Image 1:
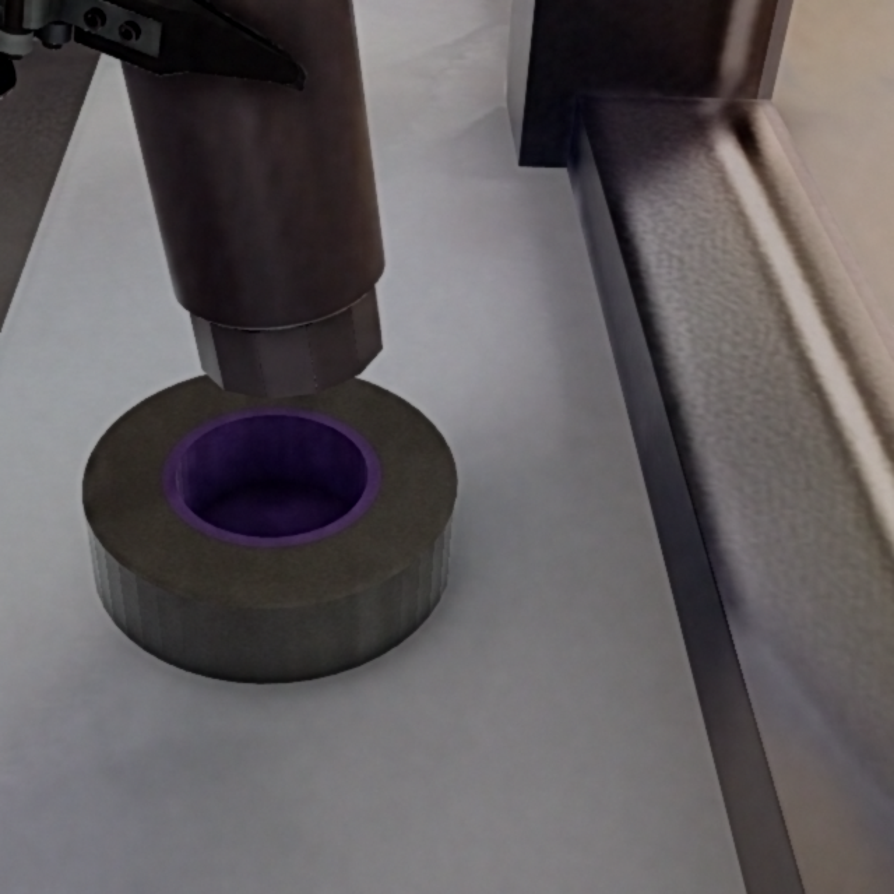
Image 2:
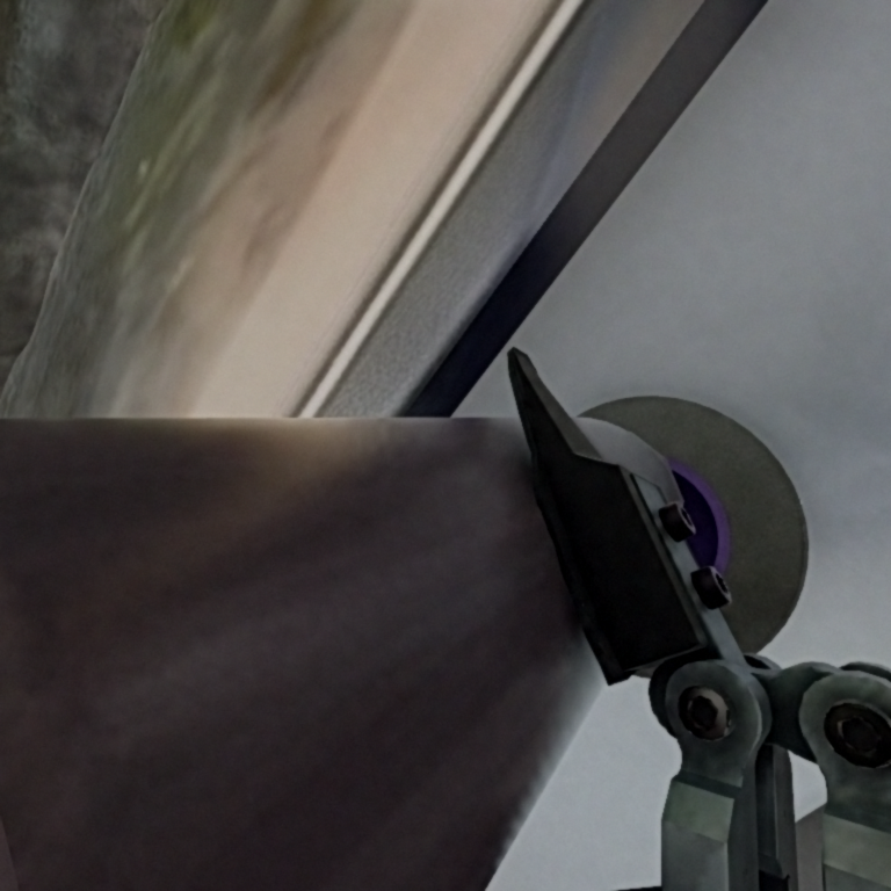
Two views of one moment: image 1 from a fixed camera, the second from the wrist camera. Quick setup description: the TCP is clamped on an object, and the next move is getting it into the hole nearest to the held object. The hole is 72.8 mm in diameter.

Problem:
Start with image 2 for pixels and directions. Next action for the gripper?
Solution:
Tilt the object's tail end 3° left and 8° toward the top of the picture, pivoting on its leading end. Shift the object 2.2 mm left and 15.2 mm toward the bottom of the picture. Then slide it straight in.
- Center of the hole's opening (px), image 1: (272,473)
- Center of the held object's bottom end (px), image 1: (292,346)
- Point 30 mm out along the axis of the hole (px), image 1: (270,411)
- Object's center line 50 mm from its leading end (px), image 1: (269,216)
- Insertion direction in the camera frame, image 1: [-0.06, 0.77, 0.63]
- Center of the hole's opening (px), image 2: (638,533)
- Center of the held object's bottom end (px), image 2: (598,504)
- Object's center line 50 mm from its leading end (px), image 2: (556,526)
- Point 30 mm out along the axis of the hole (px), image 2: (621,536)
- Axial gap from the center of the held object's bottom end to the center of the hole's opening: 67.8 mm
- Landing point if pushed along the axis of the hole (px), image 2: (642,503)
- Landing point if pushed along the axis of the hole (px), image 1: (295,494)
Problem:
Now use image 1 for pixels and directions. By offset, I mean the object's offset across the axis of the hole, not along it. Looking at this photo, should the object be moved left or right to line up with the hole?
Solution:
It should be moved left.
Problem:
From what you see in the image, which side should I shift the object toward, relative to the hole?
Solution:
The left
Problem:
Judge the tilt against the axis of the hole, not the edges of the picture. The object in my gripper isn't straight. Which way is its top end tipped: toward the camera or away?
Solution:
Away from the camera.
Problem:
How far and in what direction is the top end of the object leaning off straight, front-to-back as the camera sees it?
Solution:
4° away from the camera
